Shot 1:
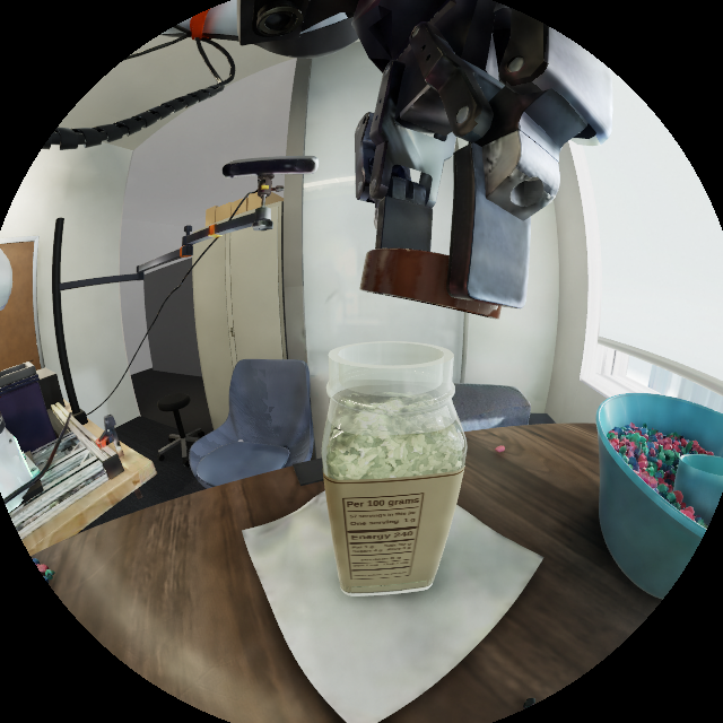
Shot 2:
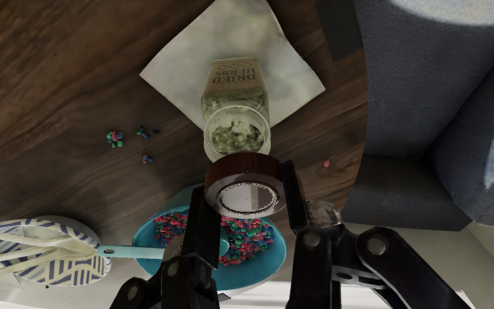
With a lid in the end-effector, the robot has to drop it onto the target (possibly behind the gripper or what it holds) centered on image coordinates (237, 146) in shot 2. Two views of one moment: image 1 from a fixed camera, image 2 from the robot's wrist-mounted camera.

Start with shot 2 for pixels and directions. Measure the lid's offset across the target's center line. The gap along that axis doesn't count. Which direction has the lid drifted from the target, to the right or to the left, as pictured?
It has drifted to the right.
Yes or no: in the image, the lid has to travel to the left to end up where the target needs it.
Yes
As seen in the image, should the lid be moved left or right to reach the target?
Left
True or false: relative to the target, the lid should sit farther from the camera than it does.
False
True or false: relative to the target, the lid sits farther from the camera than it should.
True
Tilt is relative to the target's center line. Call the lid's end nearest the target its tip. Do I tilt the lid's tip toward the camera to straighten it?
No.
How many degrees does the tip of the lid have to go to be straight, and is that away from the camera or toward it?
11°, away from the camera
